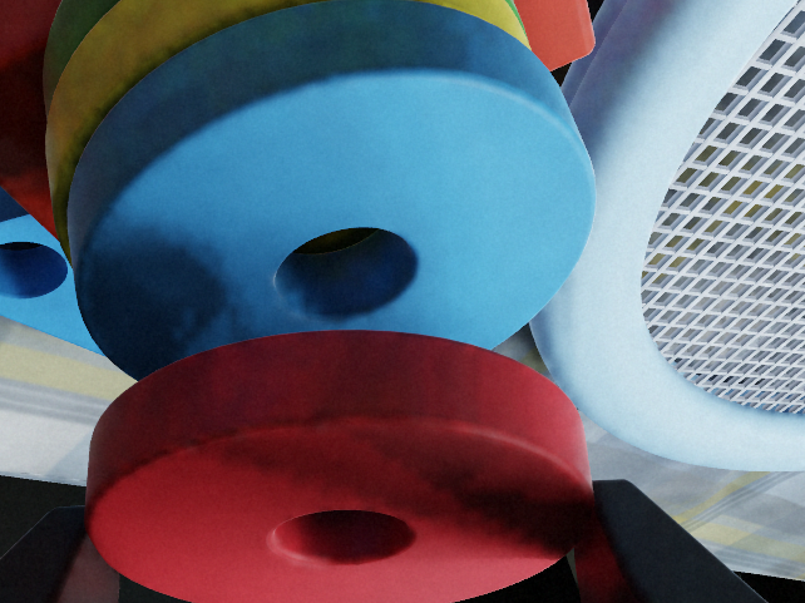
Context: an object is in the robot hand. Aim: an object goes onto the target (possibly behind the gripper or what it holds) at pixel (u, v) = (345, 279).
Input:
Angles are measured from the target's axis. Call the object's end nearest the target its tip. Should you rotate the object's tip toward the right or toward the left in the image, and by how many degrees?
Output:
Toward the left, 10.6°
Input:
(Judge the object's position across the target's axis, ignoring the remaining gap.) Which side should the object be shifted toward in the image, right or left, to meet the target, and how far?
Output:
Right, 4.4 mm
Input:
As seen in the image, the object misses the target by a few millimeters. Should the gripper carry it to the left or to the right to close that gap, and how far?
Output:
To the right, 4.4 mm
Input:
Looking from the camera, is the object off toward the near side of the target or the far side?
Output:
Far side
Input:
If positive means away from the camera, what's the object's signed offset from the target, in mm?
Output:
+13.2 mm
